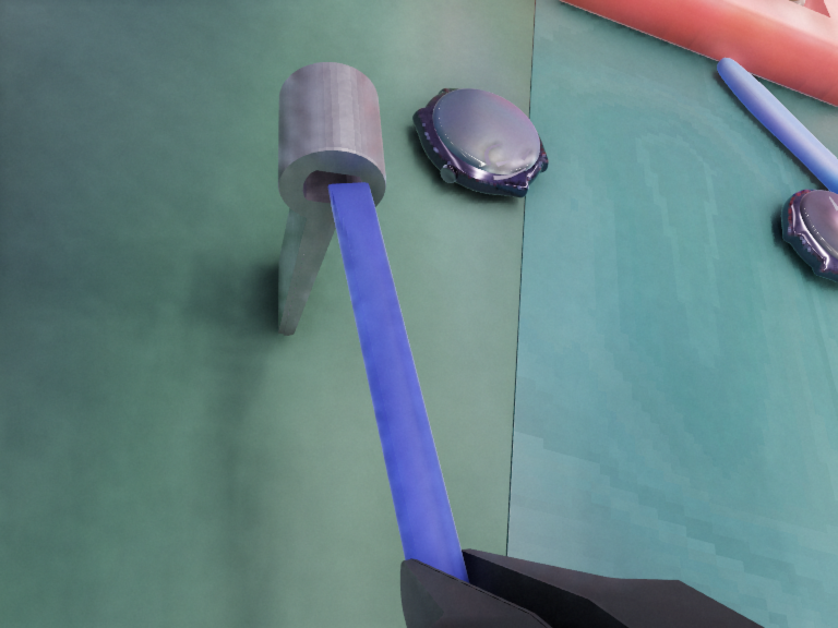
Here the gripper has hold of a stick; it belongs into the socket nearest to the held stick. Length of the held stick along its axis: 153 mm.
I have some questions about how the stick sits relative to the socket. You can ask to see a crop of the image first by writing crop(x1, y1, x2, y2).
crop(240, 70, 460, 290)
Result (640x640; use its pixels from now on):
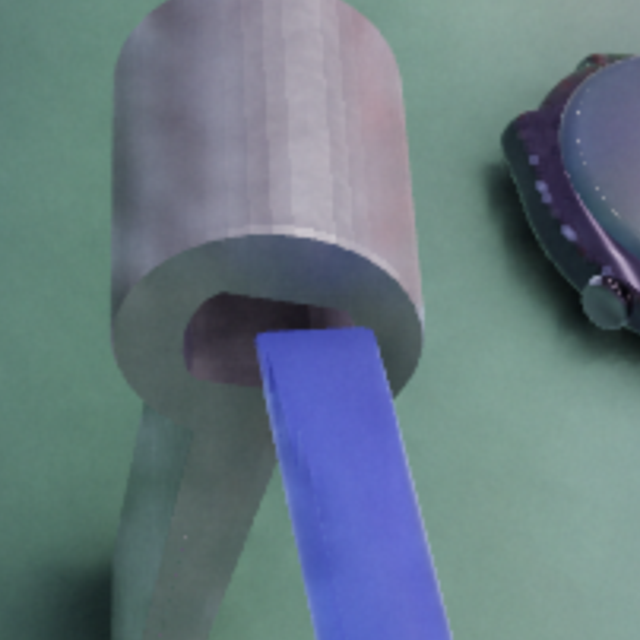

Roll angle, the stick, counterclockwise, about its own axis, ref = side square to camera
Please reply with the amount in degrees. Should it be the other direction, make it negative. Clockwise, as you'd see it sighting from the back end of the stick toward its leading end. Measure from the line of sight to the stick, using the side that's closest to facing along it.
-14

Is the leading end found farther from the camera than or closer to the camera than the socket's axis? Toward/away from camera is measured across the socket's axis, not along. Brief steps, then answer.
Leading end at [313, 332], socket at [269, 345]
Gap along the axis ≈ 2.9 mm
Pushed straight in, it lands at [311, 301]
Its miss has a component of 42.4 px closer to the camera
Scale that way ≈ 9.74 px/mm
Offset = 42.4 / 9.74 = 4.4 mm
Answer: Closer

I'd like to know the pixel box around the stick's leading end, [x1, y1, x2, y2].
[252, 323, 373, 342]

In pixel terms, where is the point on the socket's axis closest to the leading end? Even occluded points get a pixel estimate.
[270, 376]
